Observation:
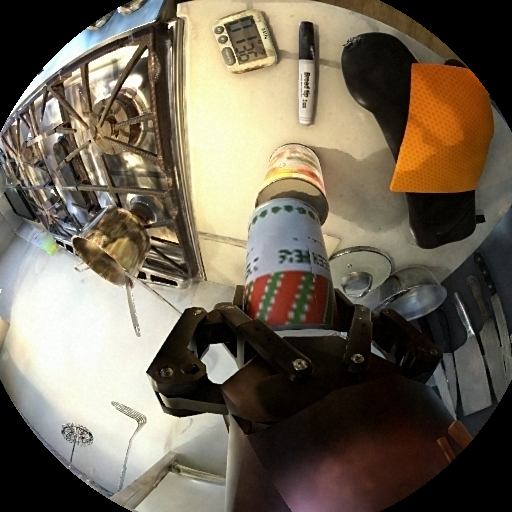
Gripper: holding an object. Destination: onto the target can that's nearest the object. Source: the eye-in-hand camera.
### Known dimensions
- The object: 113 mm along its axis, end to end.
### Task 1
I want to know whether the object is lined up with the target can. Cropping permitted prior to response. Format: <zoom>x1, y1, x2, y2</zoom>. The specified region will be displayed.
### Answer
<zoom>180, 150, 430, 400</zoom>
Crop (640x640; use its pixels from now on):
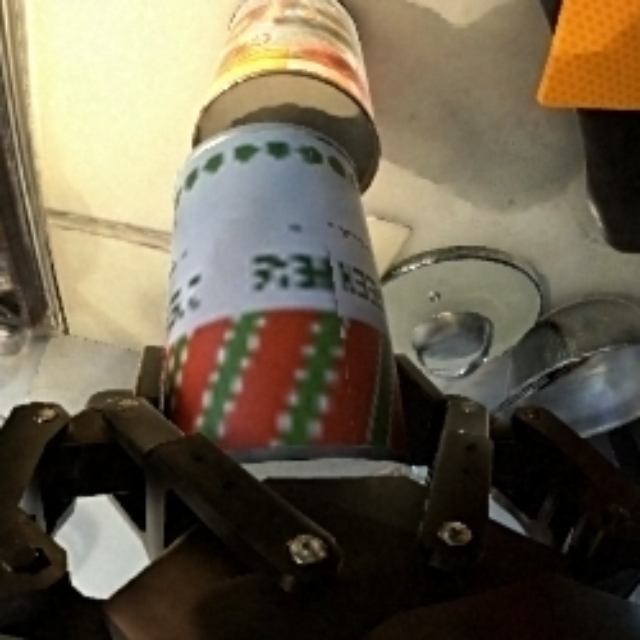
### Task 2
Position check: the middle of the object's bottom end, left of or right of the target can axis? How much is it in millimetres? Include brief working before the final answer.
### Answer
Leading end at (266, 194), target can at (285, 155)
Gap along the axis ≈ 8.1 mm
Pushed straight on, it lands at (267, 182)
Its miss has a component of 15.0 px left
Scale that way ≈ 2.48 px/mm
Offset = 15.0 / 2.48 = 6.0 mm
Answer: left, 6.0 mm
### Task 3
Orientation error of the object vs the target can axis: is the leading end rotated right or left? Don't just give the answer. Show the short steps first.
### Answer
Leading end at (266, 194)
50 mm back along its center line: (274, 301)
If it were straight, that would be at (252, 293)
The difference has a component of 23.0 px right
At about 2.95 px/mm, that's 23.0 / 2.95 = 7.8 mm
Its back end leans asin(7.8 / 50) = 9° that way, so its leading end points left
Answer: left
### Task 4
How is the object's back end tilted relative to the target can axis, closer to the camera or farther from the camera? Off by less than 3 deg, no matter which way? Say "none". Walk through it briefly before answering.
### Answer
If it were straight, the object would be seen about 42° from end-on
It's seen about 47° from end-on
Its back end leans 47 - 42 = 5° farther from the camera, so its leading end points closer to the camera
Answer: farther
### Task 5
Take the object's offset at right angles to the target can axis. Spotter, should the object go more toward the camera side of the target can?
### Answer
Yes
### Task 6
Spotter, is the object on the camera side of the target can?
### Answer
No
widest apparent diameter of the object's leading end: 185 px
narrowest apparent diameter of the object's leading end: 128 px
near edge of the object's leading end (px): (274, 121)
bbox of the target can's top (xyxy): [191, 71, 380, 224]
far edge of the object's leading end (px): (259, 250)
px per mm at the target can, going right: 2.5
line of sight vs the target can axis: 37 deg
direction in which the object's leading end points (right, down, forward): [0.03, -0.82, 0.57]
